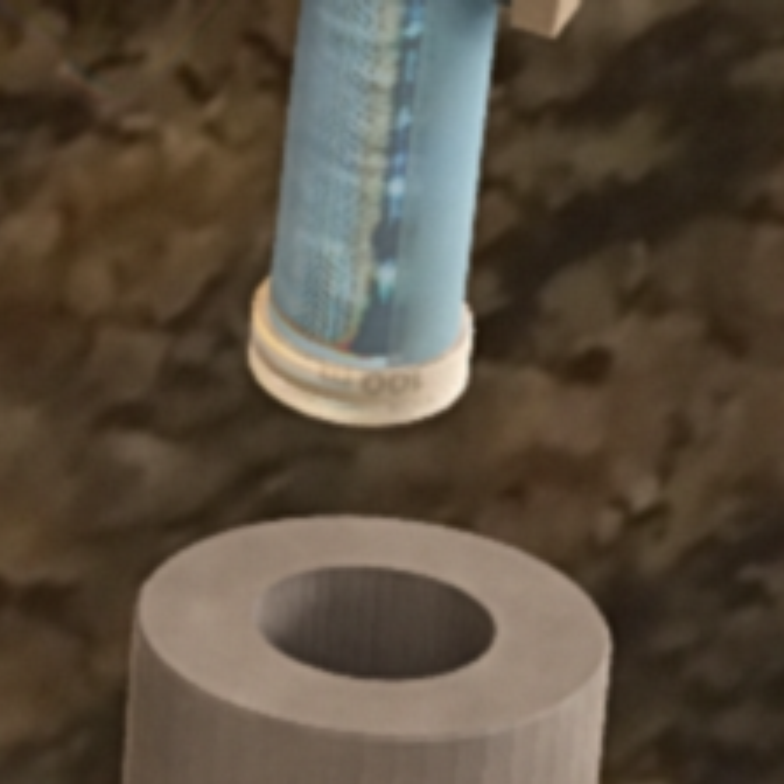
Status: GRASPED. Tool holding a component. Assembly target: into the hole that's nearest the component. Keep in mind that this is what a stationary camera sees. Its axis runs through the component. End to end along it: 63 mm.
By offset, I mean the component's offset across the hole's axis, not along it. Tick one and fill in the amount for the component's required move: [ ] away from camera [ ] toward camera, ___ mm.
Away from camera, 5.6 mm

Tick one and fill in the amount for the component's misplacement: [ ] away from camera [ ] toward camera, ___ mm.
Toward camera, 5.6 mm

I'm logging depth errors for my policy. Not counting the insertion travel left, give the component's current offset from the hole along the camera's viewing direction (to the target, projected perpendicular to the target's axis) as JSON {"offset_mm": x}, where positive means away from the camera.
{"offset_mm": -5.6}

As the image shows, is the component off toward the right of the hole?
No

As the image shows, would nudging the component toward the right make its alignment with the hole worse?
No

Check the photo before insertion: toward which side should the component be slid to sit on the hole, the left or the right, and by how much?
The right, 3.5 mm

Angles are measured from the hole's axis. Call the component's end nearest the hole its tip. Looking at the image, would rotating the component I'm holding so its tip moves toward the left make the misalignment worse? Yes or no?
Yes

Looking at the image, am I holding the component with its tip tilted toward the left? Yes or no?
Yes

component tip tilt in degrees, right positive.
-2

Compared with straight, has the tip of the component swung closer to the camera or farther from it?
farther

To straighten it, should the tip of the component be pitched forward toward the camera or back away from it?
The tip should be pitched forward toward the camera.
